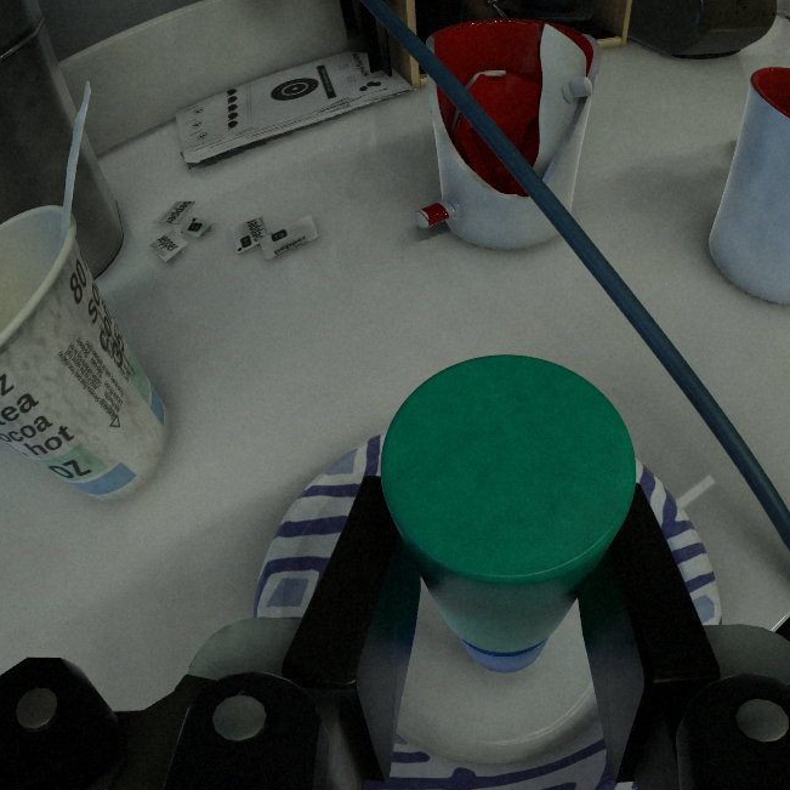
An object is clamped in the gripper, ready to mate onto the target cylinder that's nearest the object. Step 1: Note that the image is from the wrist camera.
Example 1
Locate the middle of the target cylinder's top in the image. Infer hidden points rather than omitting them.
(503, 600)

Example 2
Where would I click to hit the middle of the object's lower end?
(503, 586)

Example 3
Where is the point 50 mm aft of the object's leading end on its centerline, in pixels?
(507, 493)

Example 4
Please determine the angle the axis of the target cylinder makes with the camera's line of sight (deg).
12 deg

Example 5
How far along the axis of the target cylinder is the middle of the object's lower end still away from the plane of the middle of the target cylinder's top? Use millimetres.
Can't tell exactly when looking along the axis: probably 16 to 31 mm. A look from the side would help.

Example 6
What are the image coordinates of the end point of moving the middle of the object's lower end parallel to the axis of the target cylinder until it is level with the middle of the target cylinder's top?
(503, 610)

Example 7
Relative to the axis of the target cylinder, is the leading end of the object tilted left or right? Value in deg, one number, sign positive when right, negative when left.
-1

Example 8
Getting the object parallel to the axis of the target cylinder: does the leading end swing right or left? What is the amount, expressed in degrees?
right, 1 deg

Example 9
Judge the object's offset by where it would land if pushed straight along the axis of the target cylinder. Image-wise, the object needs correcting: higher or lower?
Higher

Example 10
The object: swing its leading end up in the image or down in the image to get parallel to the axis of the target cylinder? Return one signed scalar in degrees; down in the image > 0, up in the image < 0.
0

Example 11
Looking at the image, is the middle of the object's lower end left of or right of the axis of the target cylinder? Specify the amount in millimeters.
right, 0.2 mm

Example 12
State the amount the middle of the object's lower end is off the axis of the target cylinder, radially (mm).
2.6 mm
